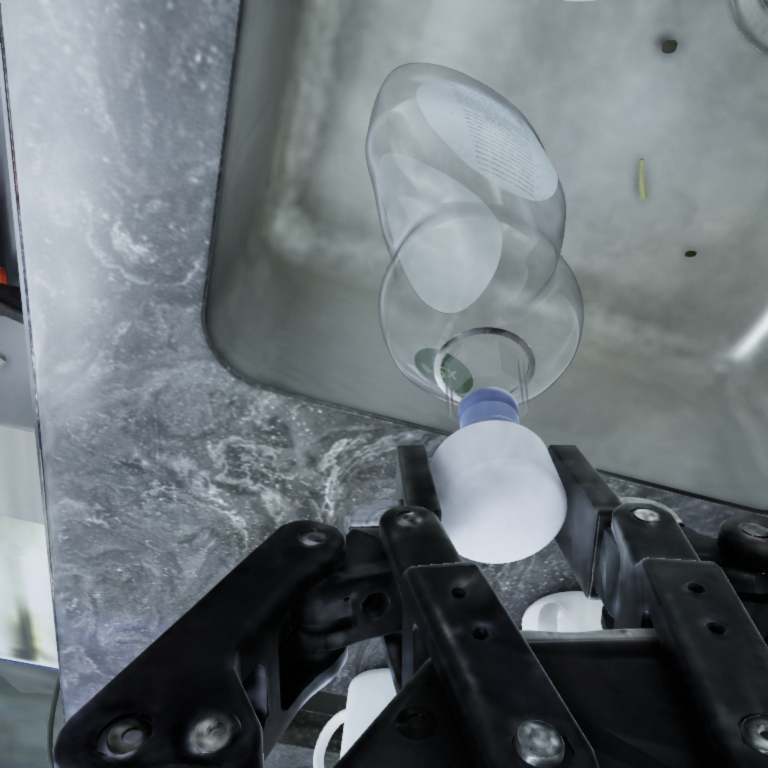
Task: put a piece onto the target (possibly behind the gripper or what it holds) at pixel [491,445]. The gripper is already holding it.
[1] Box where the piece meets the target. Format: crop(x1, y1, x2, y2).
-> crop(360, 310, 610, 560)
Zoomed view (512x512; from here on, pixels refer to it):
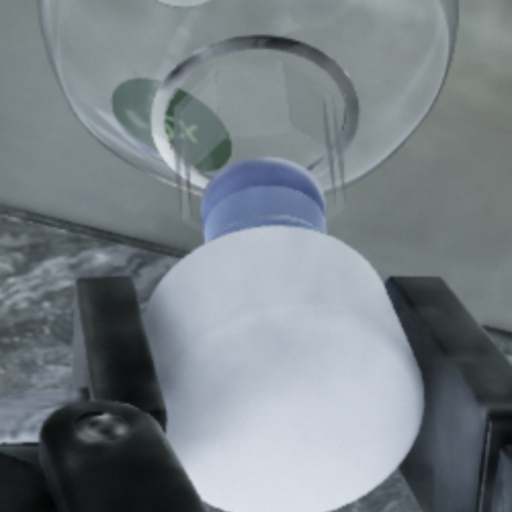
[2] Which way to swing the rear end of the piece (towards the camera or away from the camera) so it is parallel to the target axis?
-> Away
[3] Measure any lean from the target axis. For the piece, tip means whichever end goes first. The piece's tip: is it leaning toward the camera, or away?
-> away
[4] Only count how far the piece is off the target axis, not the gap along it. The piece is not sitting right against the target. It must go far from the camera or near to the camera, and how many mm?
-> Far from the camera, by 4 mm.
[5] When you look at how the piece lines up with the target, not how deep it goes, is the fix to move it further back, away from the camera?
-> Yes
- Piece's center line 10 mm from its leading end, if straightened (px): [270, 395]
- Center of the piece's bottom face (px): [264, 332]
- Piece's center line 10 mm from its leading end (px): [279, 381]
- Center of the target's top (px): [269, 278]
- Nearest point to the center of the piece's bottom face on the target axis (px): [276, 351]
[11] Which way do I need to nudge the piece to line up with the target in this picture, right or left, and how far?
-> Right, 1 mm
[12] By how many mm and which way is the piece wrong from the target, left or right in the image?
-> 1 mm left
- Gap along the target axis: 13 mm
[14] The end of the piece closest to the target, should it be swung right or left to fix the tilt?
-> It should be swung right.
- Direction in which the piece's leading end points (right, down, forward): [-0.03, -0.46, 0.89]
